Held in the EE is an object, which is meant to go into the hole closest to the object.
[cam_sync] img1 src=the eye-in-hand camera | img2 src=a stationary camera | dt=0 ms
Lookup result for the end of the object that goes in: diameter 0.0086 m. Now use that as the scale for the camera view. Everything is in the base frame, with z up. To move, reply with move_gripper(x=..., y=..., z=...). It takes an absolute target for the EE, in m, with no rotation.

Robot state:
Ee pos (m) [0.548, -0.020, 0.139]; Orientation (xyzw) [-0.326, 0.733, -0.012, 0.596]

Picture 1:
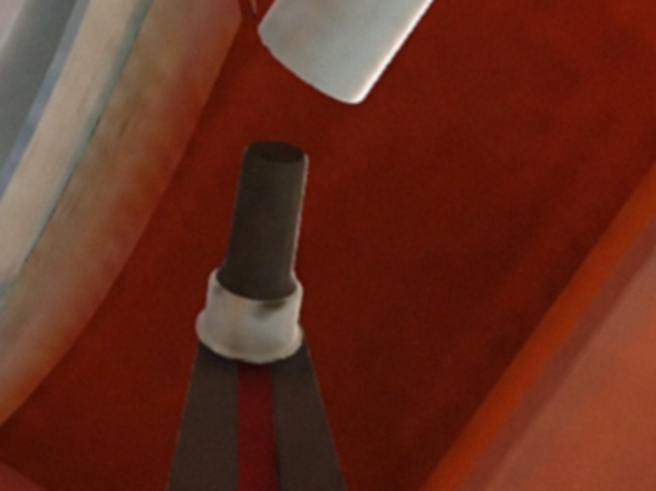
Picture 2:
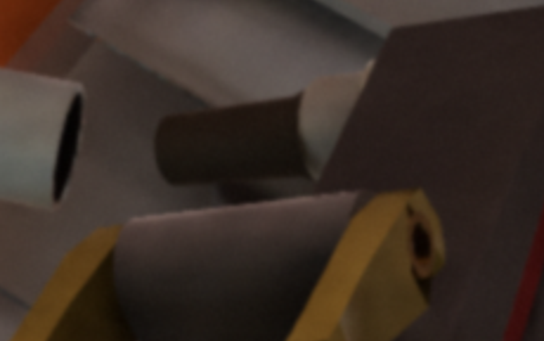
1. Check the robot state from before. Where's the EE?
[0.548, -0.020, 0.139]

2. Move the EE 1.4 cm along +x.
move_gripper(x=0.562, y=-0.020, z=0.139)
